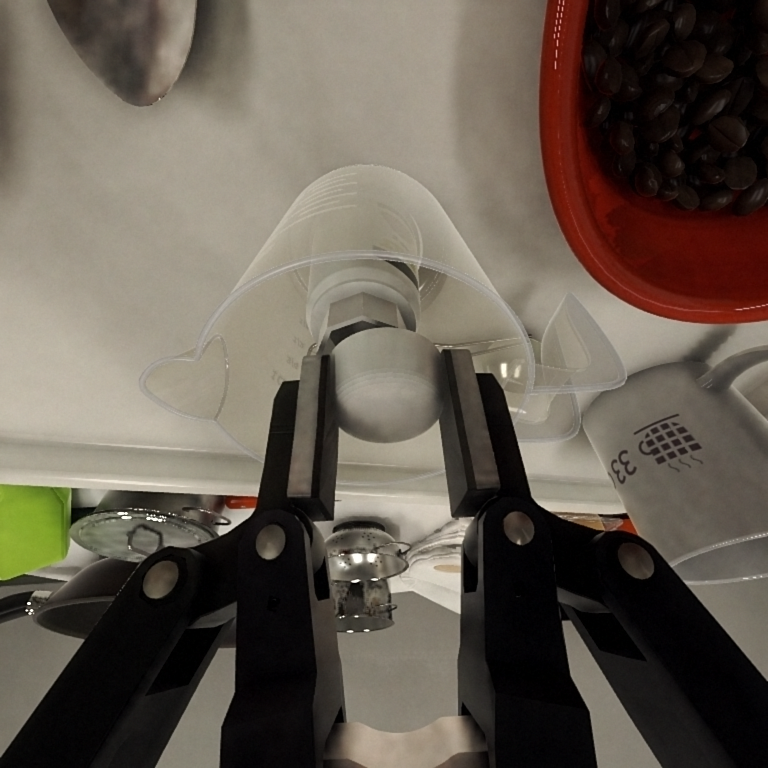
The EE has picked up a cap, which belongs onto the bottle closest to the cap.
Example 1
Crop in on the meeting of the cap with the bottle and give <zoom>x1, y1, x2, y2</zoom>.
<zoom>300, 250, 540, 490</zoom>
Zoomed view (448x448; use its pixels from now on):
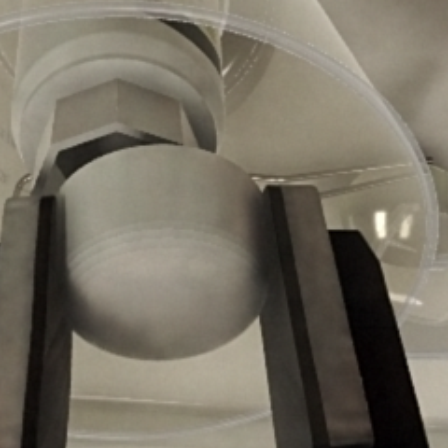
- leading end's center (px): (158, 227)
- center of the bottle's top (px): (118, 195)
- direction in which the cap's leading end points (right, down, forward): [-0.04, -0.77, 0.64]
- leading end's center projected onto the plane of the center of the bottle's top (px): (157, 204)
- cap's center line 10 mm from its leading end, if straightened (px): (160, 277)

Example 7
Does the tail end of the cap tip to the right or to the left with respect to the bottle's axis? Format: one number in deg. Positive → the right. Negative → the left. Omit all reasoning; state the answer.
0.4

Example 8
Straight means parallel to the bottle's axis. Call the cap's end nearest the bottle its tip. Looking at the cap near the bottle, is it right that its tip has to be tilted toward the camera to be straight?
No

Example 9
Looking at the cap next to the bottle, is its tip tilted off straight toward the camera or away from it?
Its tip is tilted off toward the camera.

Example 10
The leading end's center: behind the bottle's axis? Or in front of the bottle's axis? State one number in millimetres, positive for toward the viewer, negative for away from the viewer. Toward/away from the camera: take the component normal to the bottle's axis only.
-1.9

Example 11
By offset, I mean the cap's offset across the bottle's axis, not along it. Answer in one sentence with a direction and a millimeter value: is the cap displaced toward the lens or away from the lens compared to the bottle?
It is displaced 1.9 mm away from the lens.
